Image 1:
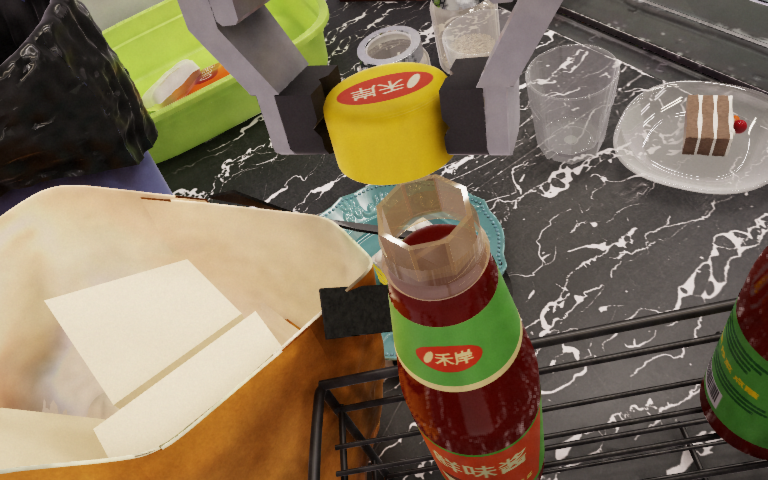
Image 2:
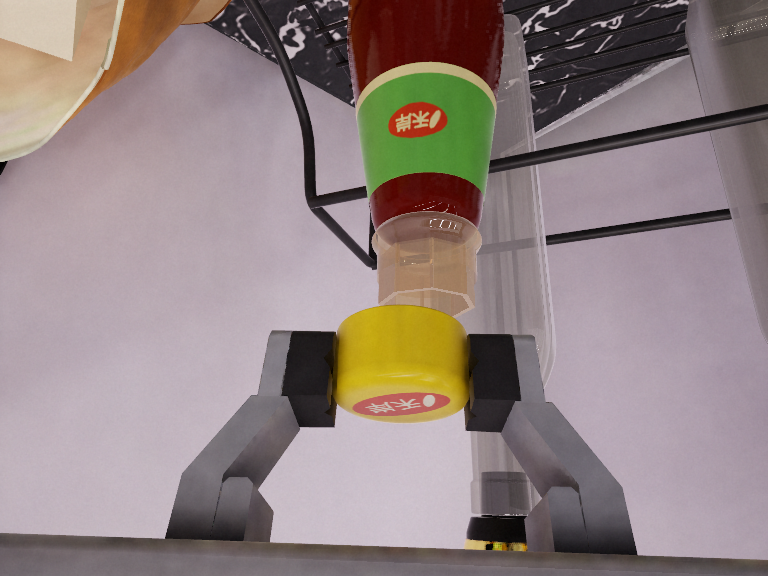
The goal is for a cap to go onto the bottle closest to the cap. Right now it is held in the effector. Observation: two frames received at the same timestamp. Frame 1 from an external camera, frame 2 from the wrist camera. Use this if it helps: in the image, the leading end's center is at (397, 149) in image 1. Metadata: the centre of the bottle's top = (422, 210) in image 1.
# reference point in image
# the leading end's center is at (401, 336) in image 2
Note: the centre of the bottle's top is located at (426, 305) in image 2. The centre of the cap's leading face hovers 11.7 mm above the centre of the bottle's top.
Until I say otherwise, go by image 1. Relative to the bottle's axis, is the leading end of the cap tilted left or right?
left

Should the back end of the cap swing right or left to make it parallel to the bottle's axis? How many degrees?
4° left

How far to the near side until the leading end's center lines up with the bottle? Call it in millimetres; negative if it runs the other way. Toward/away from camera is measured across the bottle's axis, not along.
11.8

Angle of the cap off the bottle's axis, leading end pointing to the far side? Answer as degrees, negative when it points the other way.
-10

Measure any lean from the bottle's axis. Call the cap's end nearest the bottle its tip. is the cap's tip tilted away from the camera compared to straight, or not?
no

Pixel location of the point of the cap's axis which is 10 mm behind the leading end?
(390, 114)

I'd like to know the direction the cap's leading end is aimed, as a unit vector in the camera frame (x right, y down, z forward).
[0.19, 0.75, 0.64]

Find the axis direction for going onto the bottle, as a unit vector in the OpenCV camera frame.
[0.23, 0.61, 0.76]

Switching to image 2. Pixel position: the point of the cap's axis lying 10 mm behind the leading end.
(400, 375)

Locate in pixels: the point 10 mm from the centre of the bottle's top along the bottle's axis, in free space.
(427, 341)

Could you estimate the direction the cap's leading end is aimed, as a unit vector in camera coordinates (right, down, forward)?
[0.04, -0.84, 0.54]

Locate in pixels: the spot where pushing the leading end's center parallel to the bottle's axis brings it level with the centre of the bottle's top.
(402, 291)

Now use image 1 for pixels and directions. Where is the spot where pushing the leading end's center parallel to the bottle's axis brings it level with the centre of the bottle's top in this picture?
(406, 181)
